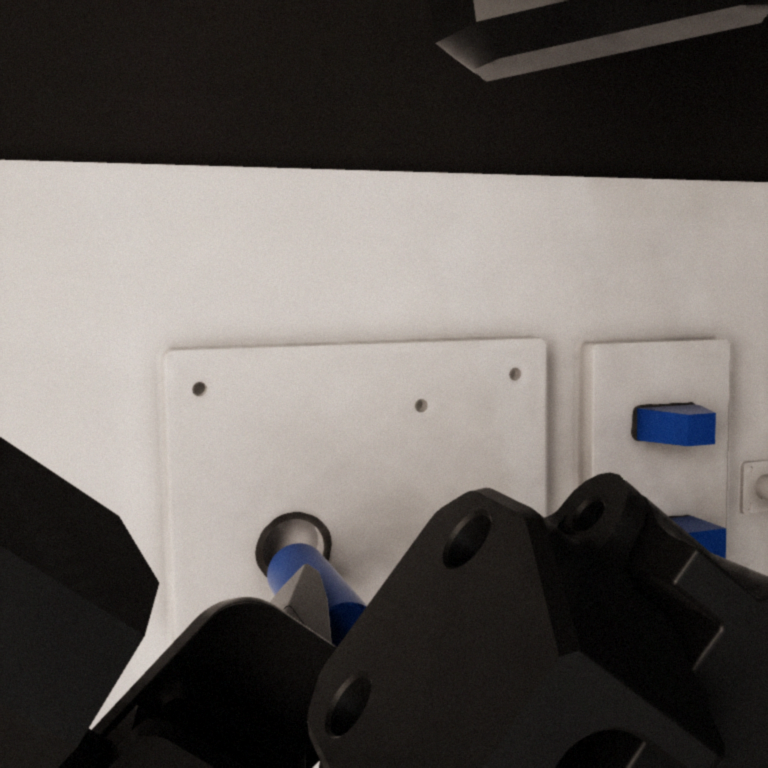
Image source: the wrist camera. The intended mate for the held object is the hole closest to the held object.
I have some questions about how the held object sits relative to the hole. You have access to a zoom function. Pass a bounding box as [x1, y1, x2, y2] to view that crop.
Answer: [200, 480, 390, 670]
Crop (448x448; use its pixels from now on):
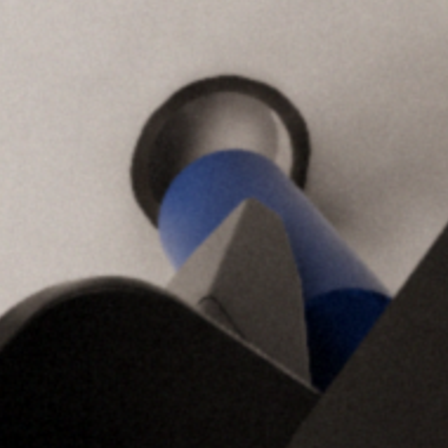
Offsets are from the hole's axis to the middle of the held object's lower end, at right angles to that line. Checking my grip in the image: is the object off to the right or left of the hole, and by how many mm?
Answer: Left, 0.7 mm
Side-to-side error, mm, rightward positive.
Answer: -0.7 mm
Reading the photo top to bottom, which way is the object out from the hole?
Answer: Toward the bottom
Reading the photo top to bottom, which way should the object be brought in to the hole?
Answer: Toward the top
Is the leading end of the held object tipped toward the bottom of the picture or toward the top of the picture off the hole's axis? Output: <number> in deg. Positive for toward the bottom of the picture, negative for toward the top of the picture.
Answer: 0
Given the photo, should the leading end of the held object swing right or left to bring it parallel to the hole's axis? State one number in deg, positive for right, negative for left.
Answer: 0
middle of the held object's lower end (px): (228, 217)
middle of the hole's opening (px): (221, 164)
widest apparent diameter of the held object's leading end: 146 px
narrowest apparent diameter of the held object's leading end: 133 px
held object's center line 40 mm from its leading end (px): (319, 341)
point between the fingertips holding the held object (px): (287, 286)
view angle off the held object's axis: 21 degrees
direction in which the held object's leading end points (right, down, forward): [-0.31, -0.09, 0.95]
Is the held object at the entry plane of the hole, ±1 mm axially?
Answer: no
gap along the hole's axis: 6.7 mm
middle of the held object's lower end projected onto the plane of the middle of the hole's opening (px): (215, 200)
